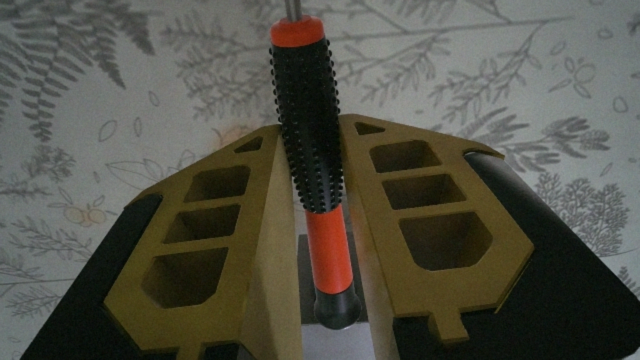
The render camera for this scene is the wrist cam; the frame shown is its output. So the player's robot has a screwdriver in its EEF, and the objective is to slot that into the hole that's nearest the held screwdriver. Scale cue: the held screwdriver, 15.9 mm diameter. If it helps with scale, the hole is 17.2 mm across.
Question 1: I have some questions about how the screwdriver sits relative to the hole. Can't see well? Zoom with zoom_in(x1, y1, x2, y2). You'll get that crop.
zoom_in(240, 160, 440, 360)
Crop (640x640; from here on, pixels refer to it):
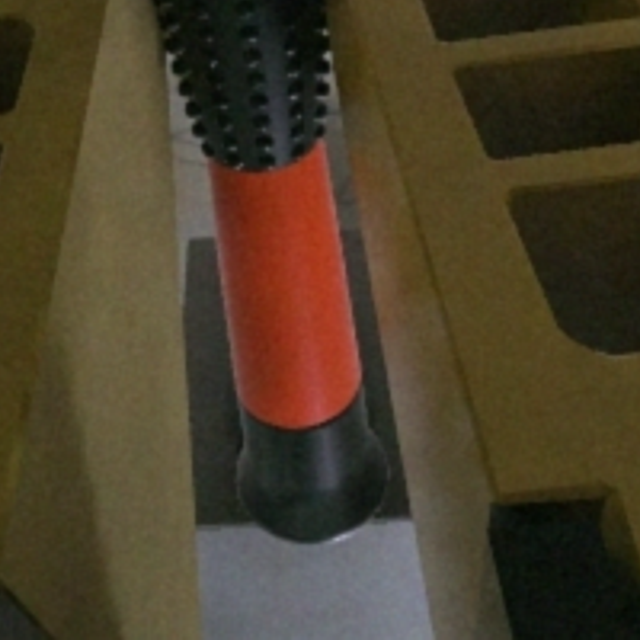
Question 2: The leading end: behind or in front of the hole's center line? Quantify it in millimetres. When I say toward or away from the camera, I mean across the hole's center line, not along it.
9.6 mm in front
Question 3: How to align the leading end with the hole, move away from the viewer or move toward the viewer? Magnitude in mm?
9.6 mm away
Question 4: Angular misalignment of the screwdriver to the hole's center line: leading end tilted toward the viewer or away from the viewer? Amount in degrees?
6 deg toward
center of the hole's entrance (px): (299, 407)
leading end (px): (313, 483)
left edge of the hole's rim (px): (222, 420)
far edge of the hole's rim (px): (289, 343)
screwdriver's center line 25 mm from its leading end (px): (289, 322)
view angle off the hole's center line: 33 deg
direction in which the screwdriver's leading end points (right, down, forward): [0.11, 0.79, 0.60]
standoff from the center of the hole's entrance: 0.5 mm
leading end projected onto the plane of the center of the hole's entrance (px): (313, 486)
